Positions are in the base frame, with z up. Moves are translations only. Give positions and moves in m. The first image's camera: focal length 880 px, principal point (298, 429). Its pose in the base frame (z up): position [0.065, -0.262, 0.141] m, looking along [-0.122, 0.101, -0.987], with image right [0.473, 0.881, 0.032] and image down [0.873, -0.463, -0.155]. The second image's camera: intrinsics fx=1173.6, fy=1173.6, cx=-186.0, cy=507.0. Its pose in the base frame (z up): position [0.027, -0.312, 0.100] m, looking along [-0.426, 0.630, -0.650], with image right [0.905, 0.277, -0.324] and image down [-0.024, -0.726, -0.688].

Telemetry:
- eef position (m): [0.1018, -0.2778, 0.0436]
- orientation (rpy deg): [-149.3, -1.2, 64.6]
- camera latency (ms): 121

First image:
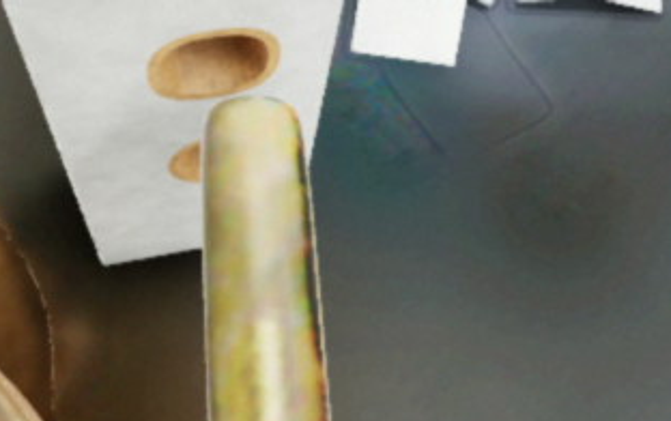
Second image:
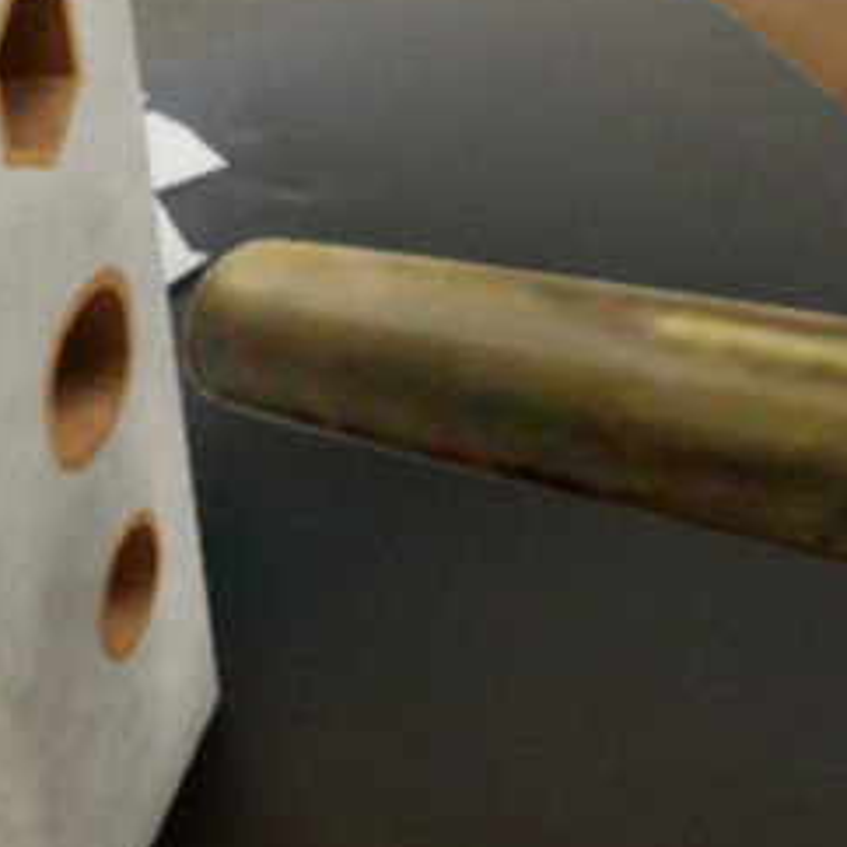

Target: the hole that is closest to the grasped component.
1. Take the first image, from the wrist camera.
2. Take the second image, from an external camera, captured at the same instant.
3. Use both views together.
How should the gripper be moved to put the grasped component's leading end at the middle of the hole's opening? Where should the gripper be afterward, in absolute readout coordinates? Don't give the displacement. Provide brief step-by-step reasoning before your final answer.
Now at [0.1018, -0.2778, 0.0436]
Move by [-0.0093, -0.0003, -0.0042]
x: 0.1018 - 0.0093 = 0.0925
y: -0.2778 - 0.0003 = -0.2781
z: 0.0436 - 0.0042 = 0.0394
=> [0.0925, -0.2781, 0.0394]
